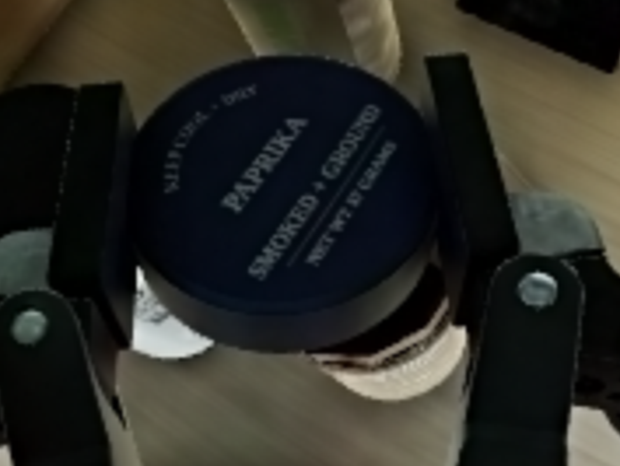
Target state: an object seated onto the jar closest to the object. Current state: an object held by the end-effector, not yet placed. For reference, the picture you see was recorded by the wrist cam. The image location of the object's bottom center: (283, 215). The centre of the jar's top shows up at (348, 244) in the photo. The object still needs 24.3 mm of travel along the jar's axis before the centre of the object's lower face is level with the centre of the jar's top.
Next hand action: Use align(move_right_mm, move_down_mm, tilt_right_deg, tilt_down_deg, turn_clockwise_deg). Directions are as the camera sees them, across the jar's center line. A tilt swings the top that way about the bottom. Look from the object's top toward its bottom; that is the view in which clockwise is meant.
align(7.0, -0.8, -10, 16, 0)
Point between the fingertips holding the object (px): (274, 99)
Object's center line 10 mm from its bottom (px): (280, 180)
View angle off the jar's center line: 17.3°
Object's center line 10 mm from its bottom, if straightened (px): (269, 197)
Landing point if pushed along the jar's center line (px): (311, 252)
